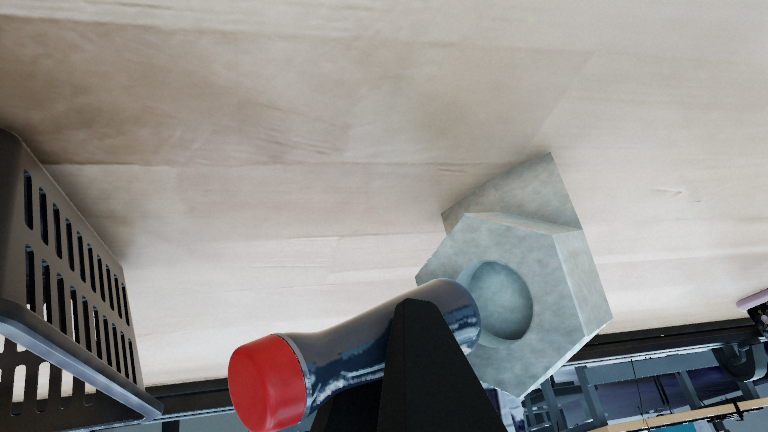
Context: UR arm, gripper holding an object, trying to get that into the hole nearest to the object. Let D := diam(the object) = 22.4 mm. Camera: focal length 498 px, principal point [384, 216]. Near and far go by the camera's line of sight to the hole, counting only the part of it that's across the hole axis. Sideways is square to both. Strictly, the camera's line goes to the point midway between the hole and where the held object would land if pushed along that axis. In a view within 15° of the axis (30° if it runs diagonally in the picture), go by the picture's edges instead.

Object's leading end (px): [449, 316]
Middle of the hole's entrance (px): [490, 303]
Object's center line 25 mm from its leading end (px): [385, 340]
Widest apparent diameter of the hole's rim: 90 px
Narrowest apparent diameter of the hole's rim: 78 px
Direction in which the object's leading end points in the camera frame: [0.73, -0.10, 0.68]
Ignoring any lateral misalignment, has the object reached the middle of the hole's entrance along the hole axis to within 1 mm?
No
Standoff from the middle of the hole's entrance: 9.9 mm
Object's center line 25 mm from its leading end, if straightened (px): [397, 335]
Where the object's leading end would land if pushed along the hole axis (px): [466, 310]
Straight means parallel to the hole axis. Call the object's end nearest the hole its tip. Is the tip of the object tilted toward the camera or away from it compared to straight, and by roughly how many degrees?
Toward the camera, 10°
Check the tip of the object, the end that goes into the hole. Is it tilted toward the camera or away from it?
Toward the camera
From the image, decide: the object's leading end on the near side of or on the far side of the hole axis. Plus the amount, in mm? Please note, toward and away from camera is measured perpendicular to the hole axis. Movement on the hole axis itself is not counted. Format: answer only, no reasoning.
8.2 mm to the far side
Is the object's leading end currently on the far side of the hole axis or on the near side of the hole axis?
Far side
